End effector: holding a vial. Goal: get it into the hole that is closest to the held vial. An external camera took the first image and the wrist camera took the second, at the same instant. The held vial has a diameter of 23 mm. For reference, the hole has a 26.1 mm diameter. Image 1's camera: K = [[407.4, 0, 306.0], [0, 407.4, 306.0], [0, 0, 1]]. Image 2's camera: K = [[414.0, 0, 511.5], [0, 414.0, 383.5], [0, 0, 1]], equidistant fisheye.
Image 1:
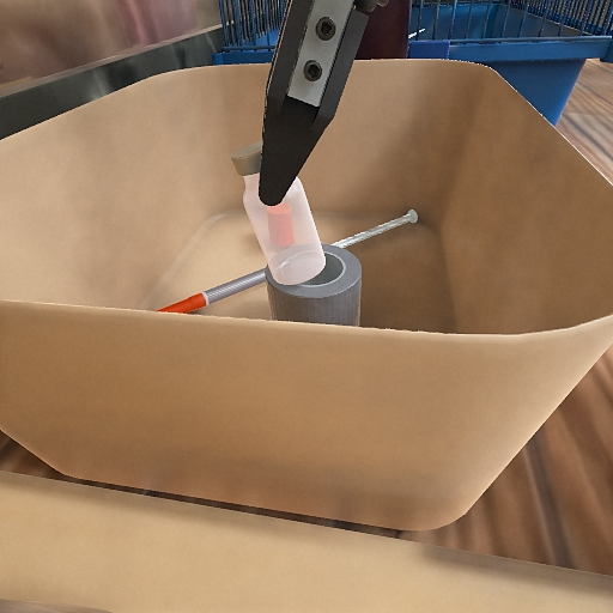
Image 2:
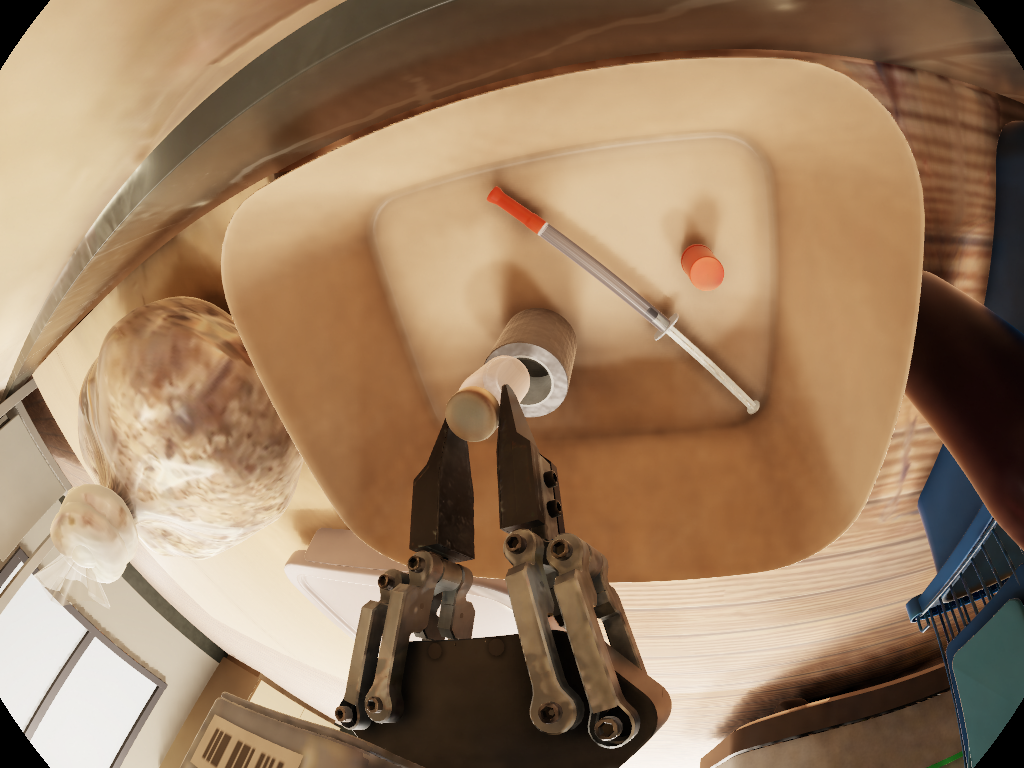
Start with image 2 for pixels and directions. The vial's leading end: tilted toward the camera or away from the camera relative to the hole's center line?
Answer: away
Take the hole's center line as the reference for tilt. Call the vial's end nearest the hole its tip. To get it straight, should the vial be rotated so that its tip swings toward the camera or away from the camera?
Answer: Toward the camera
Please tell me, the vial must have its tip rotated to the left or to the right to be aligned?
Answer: To the left.
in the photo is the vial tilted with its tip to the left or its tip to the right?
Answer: right
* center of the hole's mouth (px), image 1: (313, 267)
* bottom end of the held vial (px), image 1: (300, 270)
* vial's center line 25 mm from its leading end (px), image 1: (280, 216)
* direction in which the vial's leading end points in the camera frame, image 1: [0.29, 0.79, 0.53]
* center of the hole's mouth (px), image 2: (524, 381)
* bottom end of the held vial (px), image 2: (506, 378)
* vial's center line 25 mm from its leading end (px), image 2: (491, 394)
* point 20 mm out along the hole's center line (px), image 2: (514, 405)
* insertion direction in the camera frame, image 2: [0.23, -0.52, 0.83]
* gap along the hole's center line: 2.8 mm
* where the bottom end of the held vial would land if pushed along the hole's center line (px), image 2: (508, 375)
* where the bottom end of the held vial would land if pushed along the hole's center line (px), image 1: (300, 276)
